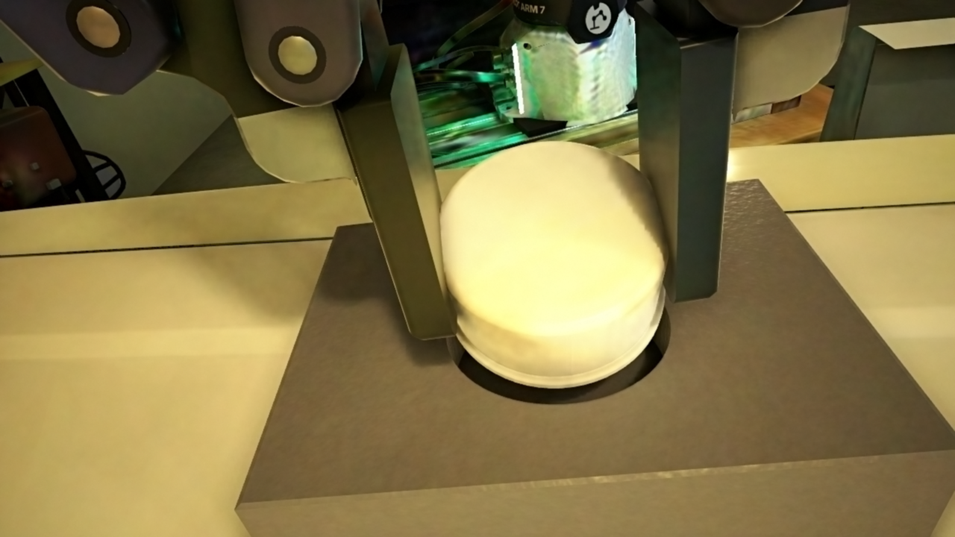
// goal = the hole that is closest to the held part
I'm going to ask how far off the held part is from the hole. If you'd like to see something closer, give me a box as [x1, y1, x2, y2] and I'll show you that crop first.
[290, 50, 760, 520]
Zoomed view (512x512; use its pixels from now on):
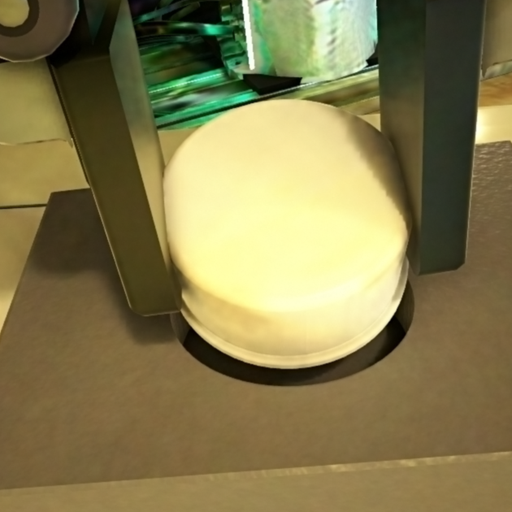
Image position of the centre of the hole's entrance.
(288, 297)
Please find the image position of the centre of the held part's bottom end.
(285, 259)
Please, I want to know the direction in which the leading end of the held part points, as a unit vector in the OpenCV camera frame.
[0.14, 0.47, 0.87]
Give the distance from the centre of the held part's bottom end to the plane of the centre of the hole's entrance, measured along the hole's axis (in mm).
8
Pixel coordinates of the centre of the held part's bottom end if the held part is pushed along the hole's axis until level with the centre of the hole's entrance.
(288, 298)
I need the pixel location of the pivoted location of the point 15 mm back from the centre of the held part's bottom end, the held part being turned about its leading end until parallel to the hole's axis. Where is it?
(278, 180)
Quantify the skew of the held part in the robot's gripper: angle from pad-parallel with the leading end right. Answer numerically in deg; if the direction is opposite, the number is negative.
0
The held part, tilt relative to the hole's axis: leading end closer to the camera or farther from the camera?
Farther
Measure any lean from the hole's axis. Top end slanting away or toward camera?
toward
